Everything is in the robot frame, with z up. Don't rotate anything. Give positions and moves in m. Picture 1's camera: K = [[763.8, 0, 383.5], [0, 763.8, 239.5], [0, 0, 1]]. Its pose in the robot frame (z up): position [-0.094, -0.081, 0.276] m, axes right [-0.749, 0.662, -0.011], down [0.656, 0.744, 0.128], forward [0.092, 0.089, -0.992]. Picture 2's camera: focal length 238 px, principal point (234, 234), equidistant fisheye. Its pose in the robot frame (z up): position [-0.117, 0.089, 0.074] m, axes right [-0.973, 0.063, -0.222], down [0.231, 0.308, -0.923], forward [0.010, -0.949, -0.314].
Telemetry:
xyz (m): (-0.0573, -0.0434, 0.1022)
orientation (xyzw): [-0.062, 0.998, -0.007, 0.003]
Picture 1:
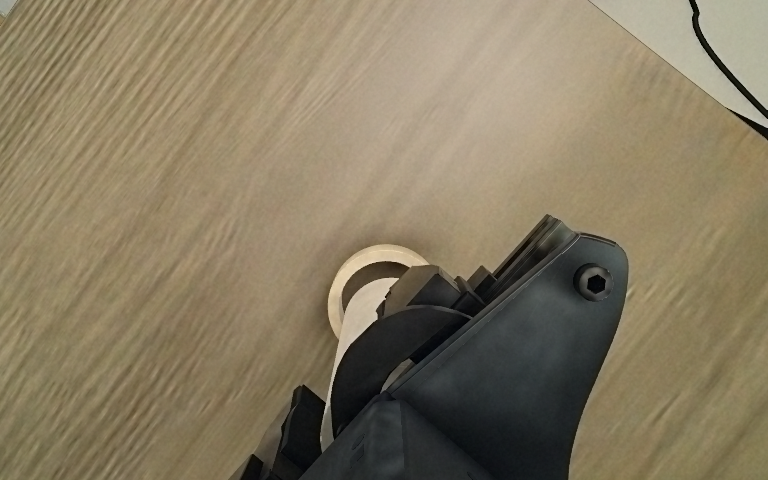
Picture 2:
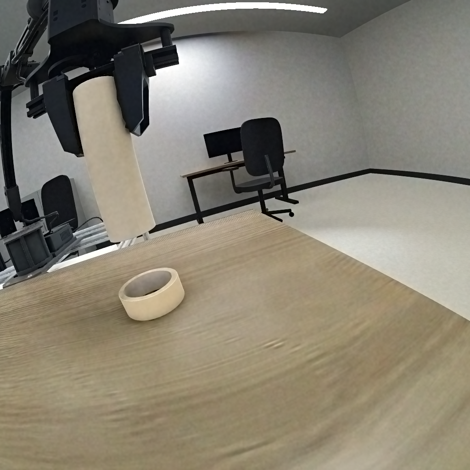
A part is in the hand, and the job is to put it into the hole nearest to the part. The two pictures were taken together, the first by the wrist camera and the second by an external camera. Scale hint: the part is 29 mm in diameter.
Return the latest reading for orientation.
[-0.062, 0.998, -0.007, 0.003]
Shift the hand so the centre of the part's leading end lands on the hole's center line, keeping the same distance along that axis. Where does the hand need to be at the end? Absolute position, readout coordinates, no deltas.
(-0.0545, -0.0431, 0.1022)
